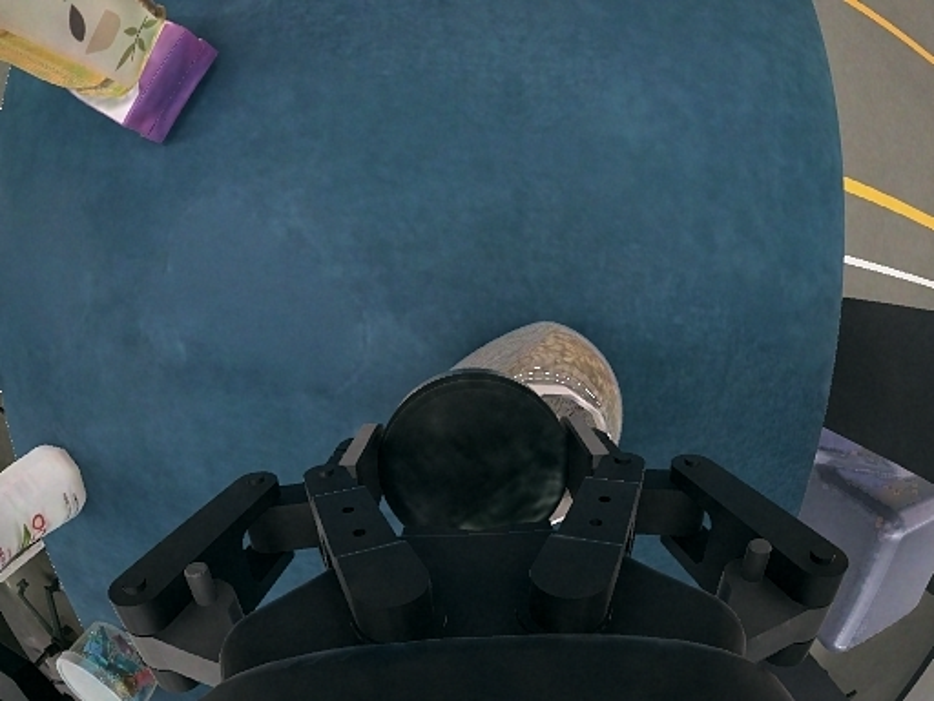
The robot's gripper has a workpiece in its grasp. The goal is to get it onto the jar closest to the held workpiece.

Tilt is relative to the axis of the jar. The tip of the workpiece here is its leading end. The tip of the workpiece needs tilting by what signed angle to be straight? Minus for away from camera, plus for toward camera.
+6.5°

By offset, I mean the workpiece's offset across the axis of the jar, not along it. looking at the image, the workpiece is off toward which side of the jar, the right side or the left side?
the left side

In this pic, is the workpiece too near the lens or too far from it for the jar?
Too near
